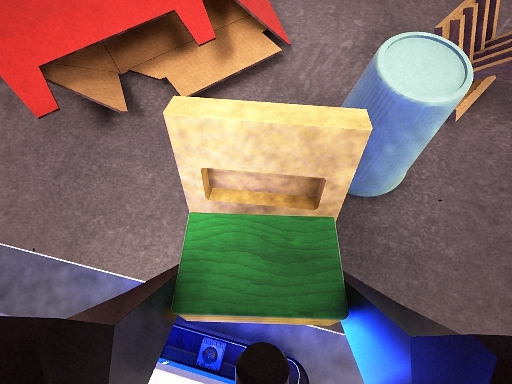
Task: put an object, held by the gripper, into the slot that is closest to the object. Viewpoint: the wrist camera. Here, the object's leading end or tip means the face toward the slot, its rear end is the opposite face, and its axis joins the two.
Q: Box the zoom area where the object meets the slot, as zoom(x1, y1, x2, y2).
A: zoom(100, 70, 350, 320)
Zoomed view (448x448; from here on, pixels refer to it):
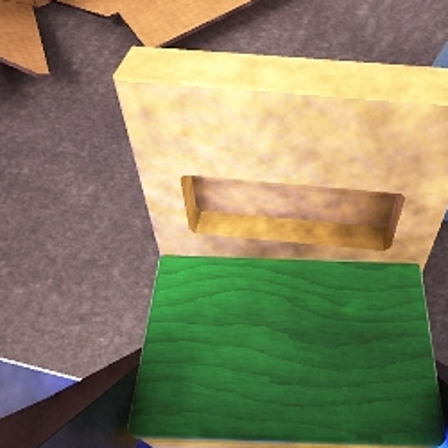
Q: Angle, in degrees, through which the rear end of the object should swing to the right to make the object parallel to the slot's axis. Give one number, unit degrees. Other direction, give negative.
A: -5
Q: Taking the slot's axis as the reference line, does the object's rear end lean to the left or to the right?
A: Right
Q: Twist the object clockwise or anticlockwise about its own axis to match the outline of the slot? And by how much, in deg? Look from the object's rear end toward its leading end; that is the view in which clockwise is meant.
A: 0°
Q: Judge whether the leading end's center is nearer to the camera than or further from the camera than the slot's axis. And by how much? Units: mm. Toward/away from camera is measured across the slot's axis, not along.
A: 4 mm nearer
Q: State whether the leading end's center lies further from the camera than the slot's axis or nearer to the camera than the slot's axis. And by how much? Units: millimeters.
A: 4 mm nearer
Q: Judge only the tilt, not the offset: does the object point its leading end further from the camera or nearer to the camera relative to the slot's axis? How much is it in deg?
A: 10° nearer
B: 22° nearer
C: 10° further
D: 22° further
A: A
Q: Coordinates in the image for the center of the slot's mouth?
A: (289, 214)
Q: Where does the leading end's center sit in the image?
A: (288, 277)
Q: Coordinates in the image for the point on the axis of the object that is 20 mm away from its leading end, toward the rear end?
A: (287, 343)
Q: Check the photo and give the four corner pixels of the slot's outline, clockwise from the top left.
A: (179, 174), (406, 194), (389, 251), (189, 232)
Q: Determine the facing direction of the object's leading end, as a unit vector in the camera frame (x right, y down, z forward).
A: [0.03, -0.84, 0.54]
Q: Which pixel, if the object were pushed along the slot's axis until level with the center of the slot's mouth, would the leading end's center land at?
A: (296, 206)
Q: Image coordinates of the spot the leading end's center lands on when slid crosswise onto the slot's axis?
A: (280, 285)
